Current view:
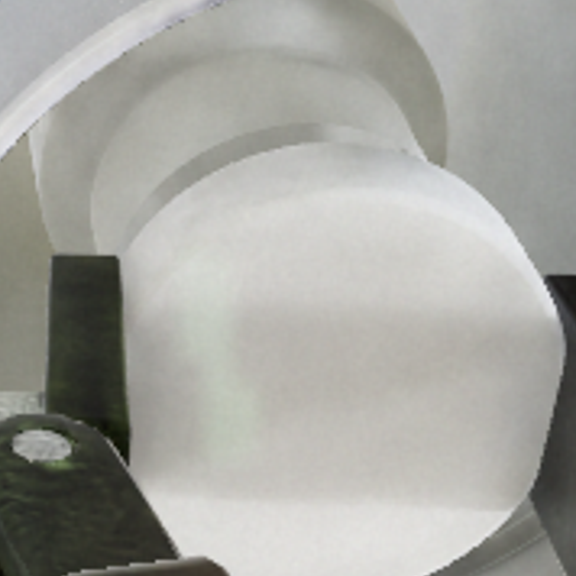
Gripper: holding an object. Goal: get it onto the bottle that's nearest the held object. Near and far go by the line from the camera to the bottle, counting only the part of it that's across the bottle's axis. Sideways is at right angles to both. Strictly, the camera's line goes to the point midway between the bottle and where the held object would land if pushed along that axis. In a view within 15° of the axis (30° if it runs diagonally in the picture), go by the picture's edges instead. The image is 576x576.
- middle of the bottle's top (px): x=282, y=278
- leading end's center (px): x=313, y=352
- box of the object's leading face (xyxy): [92, 140, 536, 537]
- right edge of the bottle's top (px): x=454, y=214
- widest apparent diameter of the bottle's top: 357 px
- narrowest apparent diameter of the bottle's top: 277 px
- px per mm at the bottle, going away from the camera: 6.9
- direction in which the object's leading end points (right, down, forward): [-0.02, -0.47, 0.88]
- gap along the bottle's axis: 18 mm
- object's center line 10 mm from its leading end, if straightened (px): x=336, y=412
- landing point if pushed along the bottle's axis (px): x=278, y=258
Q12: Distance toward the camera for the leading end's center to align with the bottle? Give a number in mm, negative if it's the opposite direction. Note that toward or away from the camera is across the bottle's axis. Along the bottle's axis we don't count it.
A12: -3
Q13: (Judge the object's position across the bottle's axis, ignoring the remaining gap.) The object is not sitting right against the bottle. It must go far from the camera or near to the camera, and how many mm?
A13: Far from the camera, by 3 mm.
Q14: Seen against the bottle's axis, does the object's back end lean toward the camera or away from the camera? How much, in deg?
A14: toward, 12 degrees
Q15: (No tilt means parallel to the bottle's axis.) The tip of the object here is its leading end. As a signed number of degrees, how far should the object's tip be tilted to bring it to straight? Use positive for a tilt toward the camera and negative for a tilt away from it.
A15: +12°
